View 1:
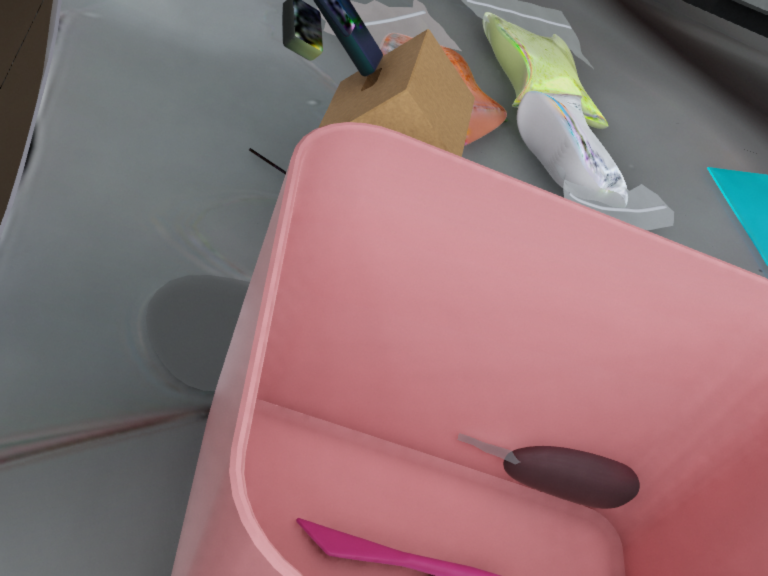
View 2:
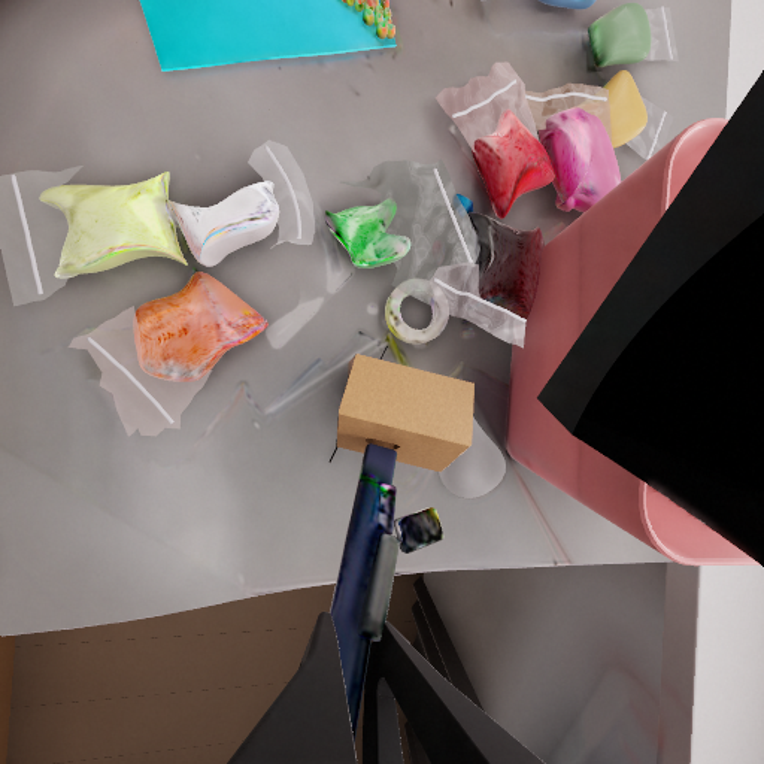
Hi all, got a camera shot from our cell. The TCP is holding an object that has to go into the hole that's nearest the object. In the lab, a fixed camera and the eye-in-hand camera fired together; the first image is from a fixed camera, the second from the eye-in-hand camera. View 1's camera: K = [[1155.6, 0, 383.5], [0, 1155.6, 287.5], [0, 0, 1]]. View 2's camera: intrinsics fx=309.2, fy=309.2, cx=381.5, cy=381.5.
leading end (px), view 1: (374, 67)
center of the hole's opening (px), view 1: (371, 79)
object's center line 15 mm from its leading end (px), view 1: (351, 30)
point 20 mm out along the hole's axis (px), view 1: (338, 32)
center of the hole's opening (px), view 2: (382, 444)
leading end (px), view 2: (381, 447)
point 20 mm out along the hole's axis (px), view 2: (373, 488)
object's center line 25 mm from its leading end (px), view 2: (369, 505)
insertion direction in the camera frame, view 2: [0.19, -0.82, 0.54]
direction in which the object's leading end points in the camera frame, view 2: [0.19, -0.79, 0.58]
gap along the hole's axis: 3.0 mm
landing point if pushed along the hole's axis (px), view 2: (383, 441)
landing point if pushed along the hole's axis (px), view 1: (379, 74)

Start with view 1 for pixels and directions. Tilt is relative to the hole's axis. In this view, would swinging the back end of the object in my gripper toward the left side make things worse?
No

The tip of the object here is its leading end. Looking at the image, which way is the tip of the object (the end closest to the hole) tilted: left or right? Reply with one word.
left
